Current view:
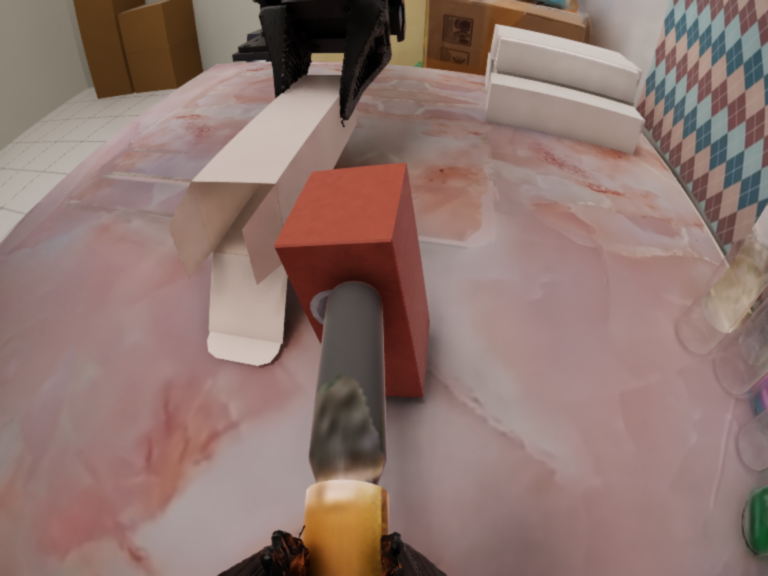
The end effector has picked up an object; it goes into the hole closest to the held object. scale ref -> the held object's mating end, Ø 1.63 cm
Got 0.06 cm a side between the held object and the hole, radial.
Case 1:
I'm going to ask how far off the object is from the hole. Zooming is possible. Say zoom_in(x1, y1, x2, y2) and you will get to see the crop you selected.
zoom_in(170, 160, 520, 510)
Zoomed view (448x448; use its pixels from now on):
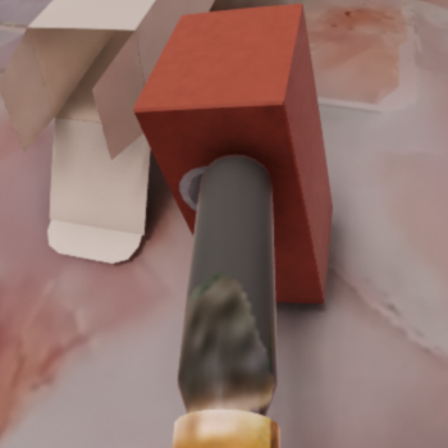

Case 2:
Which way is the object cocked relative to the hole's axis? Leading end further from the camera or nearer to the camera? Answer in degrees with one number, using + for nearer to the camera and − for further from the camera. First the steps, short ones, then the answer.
If it were straight, the object would be seen about 51° from end-on
It's seen about 41° from end-on
Its tail end leans 51 - 41 = 10° nearer to the camera, so its leading end points further from the camera
=> -10

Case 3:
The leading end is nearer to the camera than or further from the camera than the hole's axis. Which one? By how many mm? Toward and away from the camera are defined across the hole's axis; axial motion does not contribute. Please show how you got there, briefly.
Leading end at (236,181), hole at (222,195)
Gap along the axis ≈ 2.5 mm
Pushed straight in, it lands at (238,173)
Its miss has a component of 26.1 px nearer to the camera
Scale that way ≈ 2.6 px/mm
Offset = 26.1 / 2.6 = 10.0 mm
=> Nearer, 10.0 mm

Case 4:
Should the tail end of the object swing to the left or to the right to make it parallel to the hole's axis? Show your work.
Leading end at (236,181)
50 mm back along its center line: (226,379)
If it were straight, that would be at (186,391)
The difference has a component of 34.1 px to the right
At about 5.85 px/mm, that's 34.1 / 5.85 = 5.8 mm
Its tail end leans asin(5.8 / 50) = 7° that way, so its leading end points to the left
=> Left
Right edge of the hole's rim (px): (256,204)
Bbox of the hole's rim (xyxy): [187, 172, 257, 217]
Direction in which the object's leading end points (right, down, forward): [-0.02, -0.63, 0.78]
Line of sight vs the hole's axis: 53°
